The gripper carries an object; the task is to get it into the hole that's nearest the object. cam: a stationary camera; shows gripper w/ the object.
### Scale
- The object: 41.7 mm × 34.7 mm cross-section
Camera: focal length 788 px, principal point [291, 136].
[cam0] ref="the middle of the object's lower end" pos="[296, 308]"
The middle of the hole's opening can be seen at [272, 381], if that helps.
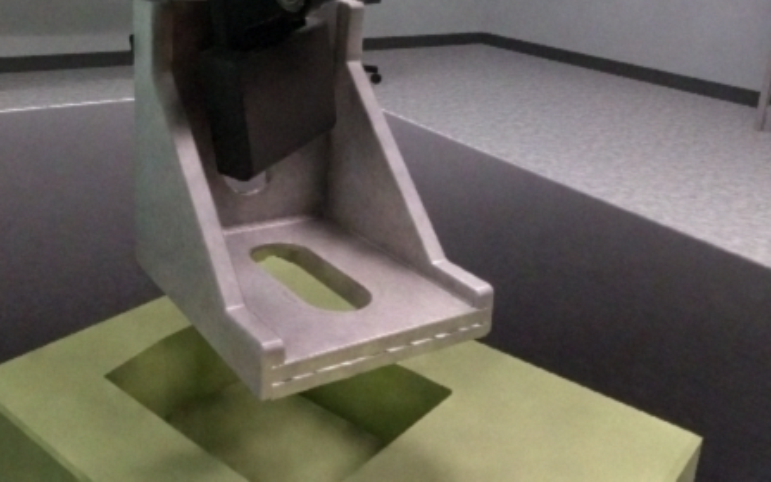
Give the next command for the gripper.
Twist the object 16° counterclockwise, as seen from its rear end. Move the object 3 mm left and 7 mm farther from the camera. Then guide it straight in.
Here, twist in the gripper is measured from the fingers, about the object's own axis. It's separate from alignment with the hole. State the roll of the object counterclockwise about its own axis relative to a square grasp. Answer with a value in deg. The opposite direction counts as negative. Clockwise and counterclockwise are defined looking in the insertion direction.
-16
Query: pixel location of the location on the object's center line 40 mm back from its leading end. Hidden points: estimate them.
[316, 22]
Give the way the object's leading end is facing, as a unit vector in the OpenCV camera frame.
[-0.06, 0.96, 0.26]
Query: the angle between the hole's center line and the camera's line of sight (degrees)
57°
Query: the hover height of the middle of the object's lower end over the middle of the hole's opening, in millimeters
16 mm
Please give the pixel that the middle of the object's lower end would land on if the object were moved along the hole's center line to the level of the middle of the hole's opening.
[291, 408]
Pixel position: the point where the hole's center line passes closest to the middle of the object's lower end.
[275, 285]
